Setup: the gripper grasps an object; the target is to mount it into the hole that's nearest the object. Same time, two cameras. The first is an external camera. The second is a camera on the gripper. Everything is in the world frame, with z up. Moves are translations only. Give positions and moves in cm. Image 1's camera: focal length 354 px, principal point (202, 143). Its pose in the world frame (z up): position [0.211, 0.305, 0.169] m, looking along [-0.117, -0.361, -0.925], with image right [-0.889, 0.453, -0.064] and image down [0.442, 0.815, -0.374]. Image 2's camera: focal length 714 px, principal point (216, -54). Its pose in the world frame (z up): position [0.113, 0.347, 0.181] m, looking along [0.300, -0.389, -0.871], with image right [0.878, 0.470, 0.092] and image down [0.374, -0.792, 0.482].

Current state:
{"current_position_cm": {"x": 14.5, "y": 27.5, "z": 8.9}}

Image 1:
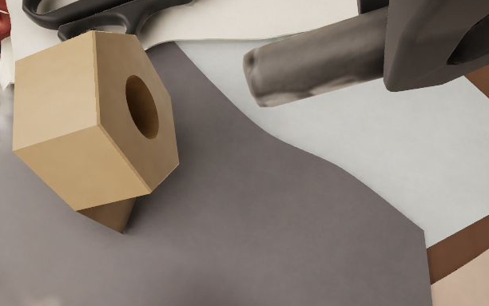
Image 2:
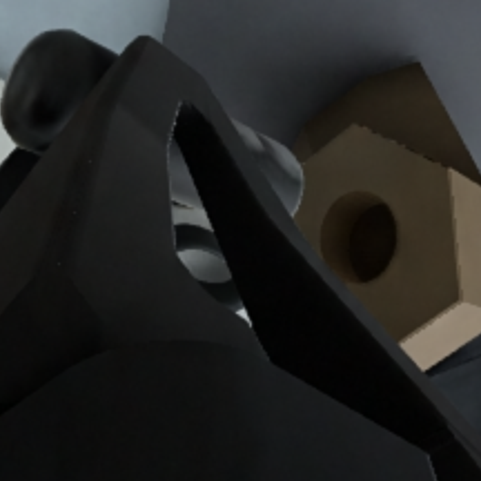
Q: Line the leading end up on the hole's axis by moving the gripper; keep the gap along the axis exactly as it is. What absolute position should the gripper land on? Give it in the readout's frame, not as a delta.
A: {"x": 14.6, "y": 27.4, "z": 9.2}
